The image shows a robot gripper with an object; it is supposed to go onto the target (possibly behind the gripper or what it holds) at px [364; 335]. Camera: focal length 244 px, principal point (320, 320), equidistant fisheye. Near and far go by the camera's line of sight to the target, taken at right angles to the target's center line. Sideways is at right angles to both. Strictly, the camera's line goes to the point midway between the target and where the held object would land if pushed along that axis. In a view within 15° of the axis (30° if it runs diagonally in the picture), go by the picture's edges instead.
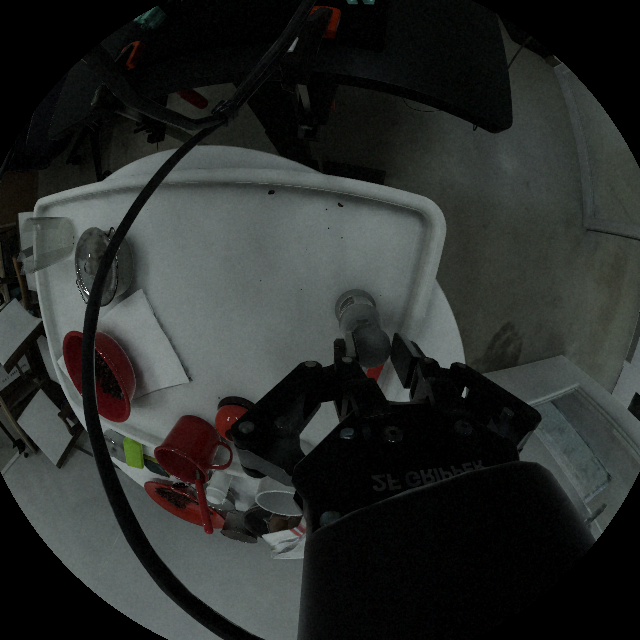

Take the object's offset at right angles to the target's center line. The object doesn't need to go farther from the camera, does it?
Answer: Yes, it does.
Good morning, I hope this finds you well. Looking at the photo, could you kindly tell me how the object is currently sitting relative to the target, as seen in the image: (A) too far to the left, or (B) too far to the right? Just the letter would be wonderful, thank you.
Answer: B
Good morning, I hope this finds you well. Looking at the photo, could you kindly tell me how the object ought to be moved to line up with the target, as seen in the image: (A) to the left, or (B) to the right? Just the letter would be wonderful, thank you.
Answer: A
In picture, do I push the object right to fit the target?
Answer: No
